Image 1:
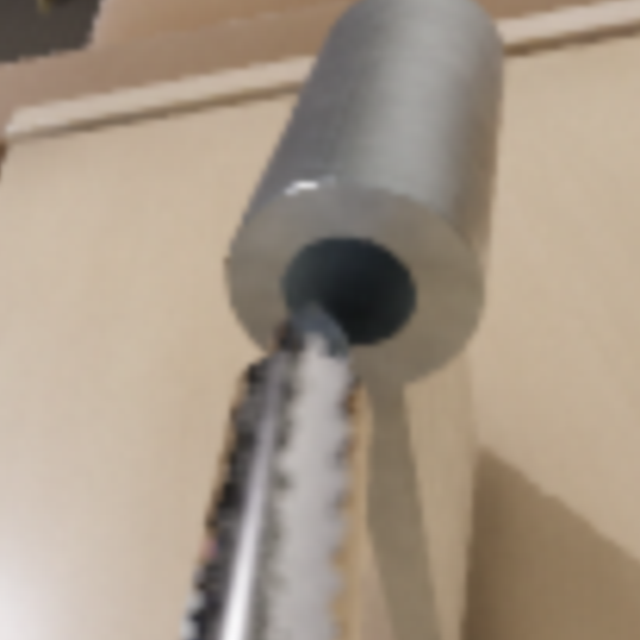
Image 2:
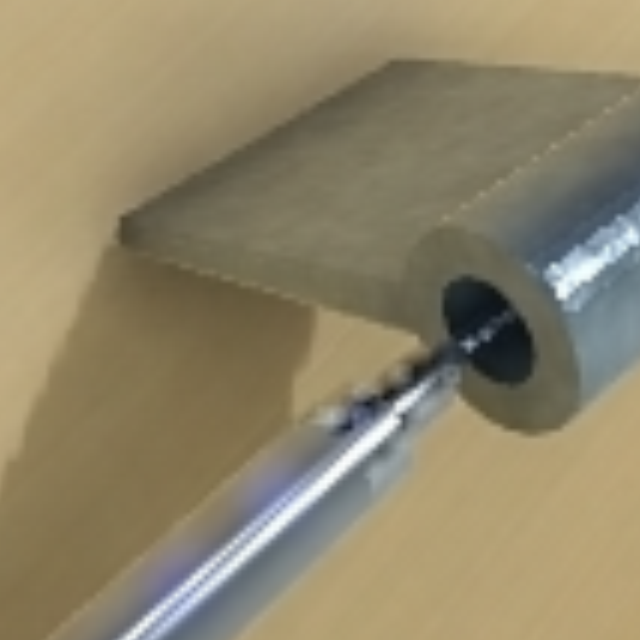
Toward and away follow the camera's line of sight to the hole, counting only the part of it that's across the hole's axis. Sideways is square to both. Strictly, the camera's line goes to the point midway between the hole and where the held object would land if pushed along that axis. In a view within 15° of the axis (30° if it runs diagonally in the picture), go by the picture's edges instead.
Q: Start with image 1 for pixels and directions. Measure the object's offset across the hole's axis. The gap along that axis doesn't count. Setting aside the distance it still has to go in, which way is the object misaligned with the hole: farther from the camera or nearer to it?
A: Nearer

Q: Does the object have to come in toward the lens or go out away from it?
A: out

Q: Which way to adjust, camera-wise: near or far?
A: Far.

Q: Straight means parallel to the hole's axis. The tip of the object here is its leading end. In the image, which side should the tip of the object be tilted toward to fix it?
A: Right

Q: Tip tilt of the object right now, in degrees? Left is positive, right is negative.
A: +5°

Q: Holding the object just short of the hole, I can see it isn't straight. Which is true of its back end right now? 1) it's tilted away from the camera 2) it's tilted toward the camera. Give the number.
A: 2

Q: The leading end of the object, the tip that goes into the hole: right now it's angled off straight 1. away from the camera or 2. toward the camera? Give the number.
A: 1

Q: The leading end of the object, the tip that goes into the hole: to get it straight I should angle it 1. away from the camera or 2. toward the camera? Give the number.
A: 2

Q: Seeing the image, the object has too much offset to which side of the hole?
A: The left

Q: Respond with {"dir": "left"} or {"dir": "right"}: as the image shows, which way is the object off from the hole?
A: {"dir": "left"}
